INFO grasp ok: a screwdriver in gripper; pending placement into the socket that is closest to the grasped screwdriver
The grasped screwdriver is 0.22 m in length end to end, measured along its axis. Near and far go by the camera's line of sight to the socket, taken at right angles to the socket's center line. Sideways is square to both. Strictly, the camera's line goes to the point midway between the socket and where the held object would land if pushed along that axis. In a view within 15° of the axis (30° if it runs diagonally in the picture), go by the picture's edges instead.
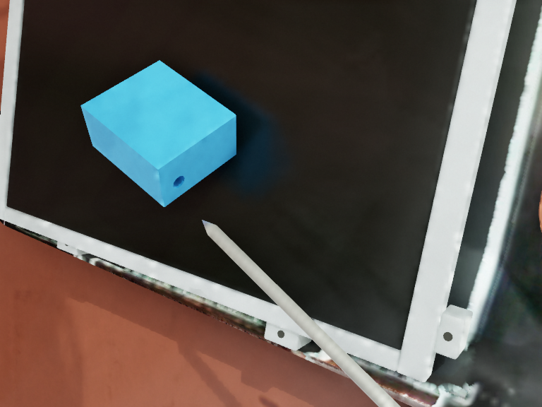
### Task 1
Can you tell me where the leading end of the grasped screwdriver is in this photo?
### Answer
(201, 219)
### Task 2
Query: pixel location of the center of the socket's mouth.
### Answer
(178, 182)
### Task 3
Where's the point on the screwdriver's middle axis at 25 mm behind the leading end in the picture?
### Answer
(247, 265)
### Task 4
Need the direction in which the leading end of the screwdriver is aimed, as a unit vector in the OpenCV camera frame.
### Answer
[-0.69, -0.63, 0.37]
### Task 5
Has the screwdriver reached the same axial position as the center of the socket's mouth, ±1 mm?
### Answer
no
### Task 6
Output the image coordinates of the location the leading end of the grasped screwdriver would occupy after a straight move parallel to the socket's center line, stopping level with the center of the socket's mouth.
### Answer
(164, 188)
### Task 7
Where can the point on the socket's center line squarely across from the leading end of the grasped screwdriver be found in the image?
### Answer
(215, 212)
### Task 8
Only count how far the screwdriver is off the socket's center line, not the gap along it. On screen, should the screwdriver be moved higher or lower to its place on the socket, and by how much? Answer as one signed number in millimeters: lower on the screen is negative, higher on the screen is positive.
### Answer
+5 mm
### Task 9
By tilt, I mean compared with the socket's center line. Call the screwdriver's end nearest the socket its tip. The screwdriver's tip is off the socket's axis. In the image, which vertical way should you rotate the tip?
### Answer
Down
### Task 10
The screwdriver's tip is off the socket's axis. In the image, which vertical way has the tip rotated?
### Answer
Up
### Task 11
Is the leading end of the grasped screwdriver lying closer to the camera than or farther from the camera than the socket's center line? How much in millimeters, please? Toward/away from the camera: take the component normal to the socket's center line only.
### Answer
5 mm closer
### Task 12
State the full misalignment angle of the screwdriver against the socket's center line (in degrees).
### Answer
5
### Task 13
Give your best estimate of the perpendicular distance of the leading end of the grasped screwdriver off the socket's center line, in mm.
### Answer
7
